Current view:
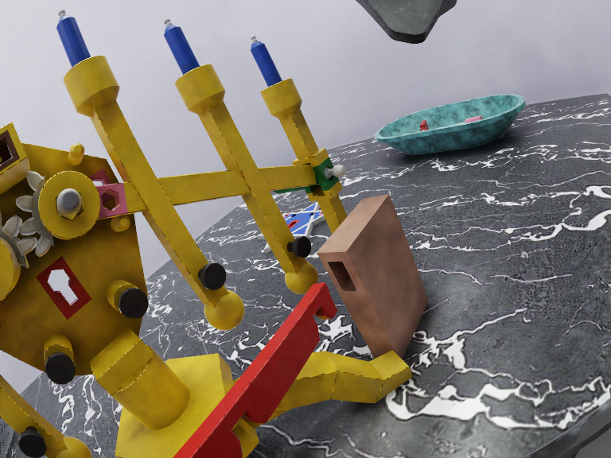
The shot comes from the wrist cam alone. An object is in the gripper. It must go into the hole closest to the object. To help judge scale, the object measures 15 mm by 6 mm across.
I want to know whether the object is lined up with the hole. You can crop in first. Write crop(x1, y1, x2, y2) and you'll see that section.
crop(220, 200, 400, 380)
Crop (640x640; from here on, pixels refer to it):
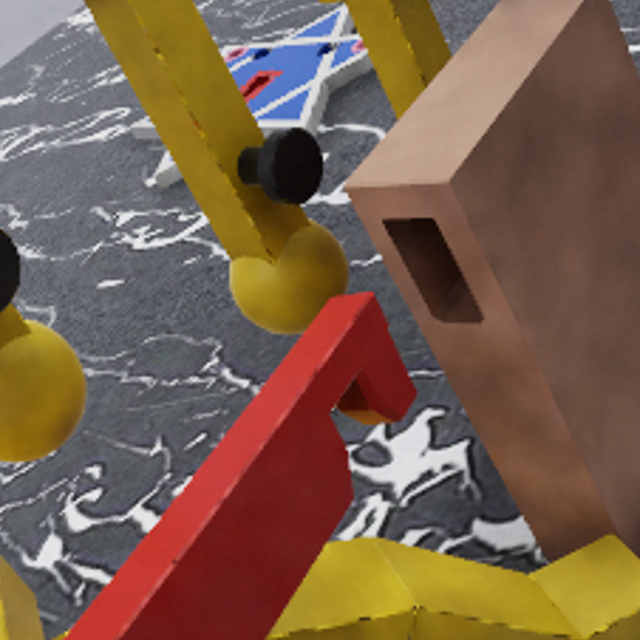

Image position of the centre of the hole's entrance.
[435, 272]

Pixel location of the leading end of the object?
[377, 346]

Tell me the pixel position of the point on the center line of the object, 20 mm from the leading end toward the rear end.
[300, 459]

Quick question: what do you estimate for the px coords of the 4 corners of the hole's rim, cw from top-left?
[380, 219], [434, 217], [488, 324], [435, 322]

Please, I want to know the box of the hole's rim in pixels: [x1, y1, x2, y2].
[380, 217, 488, 324]

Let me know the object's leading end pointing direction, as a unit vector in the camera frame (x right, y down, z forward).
[0.44, -0.43, 0.79]

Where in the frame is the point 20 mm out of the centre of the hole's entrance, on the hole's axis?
[352, 383]

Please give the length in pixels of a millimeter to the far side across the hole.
4.7

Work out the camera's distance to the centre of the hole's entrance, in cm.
14.2 cm

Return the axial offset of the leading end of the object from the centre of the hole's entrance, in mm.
16.0 mm

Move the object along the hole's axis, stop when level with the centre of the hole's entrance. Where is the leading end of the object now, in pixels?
[443, 257]

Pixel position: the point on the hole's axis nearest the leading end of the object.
[370, 360]

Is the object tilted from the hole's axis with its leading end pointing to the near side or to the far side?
far side

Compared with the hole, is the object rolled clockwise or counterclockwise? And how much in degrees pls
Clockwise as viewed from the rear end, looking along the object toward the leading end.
counterclockwise, 1.5 degrees

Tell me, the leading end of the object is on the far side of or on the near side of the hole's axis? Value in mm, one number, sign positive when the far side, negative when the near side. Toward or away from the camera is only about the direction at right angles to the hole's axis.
-3.6

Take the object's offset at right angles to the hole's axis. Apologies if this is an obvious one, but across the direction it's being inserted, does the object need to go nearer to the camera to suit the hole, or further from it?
further
